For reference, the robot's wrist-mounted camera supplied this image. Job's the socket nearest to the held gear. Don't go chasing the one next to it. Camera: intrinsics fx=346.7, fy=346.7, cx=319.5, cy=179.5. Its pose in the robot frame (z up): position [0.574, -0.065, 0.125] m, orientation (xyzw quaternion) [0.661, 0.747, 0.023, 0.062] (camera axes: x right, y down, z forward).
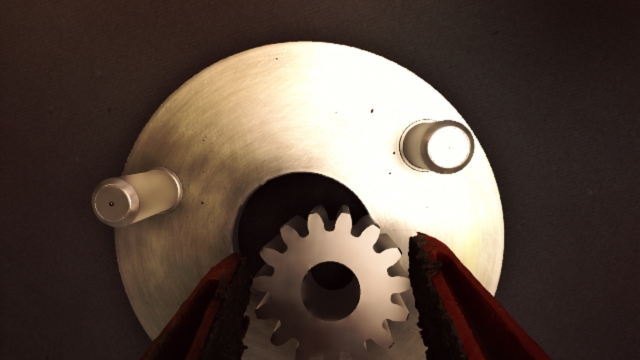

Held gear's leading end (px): (332, 267)
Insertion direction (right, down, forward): [0.06, -0.12, 0.99]
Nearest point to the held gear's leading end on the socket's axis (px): (300, 249)
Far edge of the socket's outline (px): (289, 311)
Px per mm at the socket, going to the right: 2.9
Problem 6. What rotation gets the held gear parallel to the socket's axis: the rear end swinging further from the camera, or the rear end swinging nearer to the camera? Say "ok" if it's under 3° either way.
Further
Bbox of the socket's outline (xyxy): [231, 172, 375, 312]
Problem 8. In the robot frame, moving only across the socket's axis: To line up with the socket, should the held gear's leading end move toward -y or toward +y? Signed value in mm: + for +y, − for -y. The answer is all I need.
-11.4
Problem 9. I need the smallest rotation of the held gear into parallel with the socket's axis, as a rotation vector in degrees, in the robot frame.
[-1, 7, 0]
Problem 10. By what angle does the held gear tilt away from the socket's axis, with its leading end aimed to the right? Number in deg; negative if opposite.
1
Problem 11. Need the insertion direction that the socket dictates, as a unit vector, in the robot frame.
[0.00, 0.00, -1.00]
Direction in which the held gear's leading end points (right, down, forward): [0.06, 0.00, 1.00]
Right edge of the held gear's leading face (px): (395, 281)
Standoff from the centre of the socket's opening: 5.6 mm
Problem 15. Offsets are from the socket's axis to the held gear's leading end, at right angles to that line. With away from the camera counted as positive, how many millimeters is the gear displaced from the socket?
3.7 mm
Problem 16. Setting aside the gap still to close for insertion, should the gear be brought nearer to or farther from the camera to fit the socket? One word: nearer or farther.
nearer
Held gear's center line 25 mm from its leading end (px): (330, 290)
